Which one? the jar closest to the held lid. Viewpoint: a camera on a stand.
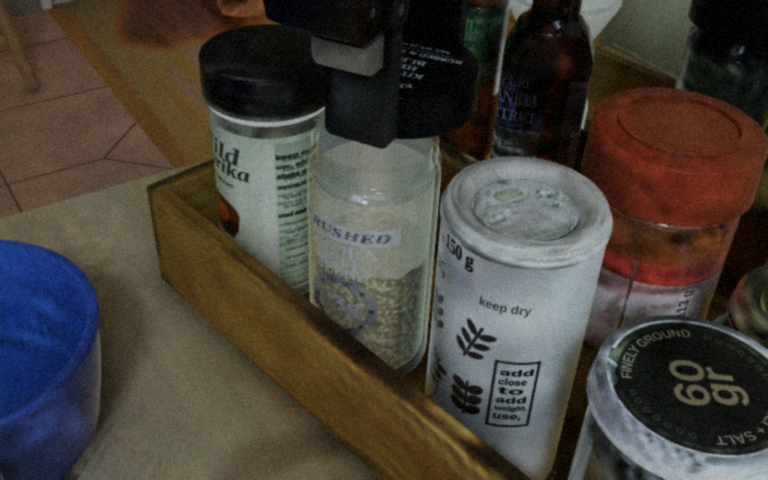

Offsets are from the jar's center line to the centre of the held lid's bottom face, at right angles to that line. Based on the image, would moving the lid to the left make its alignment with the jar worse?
No
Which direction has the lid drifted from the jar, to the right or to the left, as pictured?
It has drifted to the right.
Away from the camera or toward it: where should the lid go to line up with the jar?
Away from it
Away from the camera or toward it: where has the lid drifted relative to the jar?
Toward it
